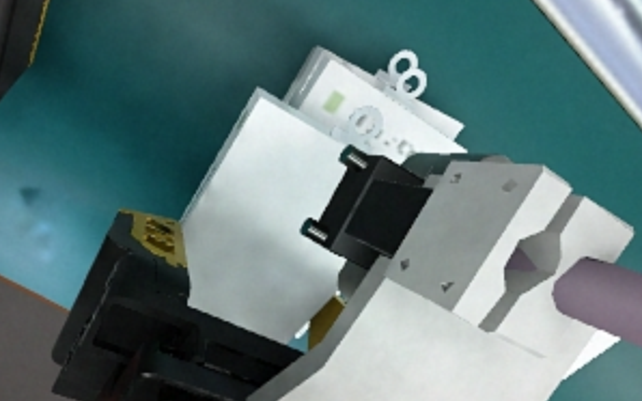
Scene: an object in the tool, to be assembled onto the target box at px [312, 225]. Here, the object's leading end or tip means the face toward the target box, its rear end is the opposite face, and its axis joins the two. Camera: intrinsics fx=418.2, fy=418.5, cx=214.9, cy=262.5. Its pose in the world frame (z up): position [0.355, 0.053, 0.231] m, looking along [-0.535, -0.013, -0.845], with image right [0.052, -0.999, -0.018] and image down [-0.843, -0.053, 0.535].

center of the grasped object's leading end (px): (252, 257)
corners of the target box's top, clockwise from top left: (331, 56), (470, 151), (299, 339), (183, 286)
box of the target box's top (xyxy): [183, 56, 470, 339]
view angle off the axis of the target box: 30°
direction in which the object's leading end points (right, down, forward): [0.00, -0.61, 0.79]
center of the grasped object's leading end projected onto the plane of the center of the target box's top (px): (250, 235)
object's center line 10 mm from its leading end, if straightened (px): (254, 268)

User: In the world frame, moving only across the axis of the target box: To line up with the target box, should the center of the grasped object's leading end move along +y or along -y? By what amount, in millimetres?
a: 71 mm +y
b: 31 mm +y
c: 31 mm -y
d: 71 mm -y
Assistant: c

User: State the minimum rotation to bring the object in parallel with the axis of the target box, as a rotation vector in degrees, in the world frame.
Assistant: [-1, 5, 0]

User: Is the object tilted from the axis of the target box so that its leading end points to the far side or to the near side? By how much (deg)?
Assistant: near side, 5°

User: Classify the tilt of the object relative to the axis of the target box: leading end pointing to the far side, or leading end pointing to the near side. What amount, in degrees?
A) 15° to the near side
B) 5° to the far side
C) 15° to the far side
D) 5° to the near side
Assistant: D

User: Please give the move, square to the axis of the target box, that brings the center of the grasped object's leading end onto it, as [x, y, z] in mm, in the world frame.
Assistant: [7.4, -30.5, 0.0]
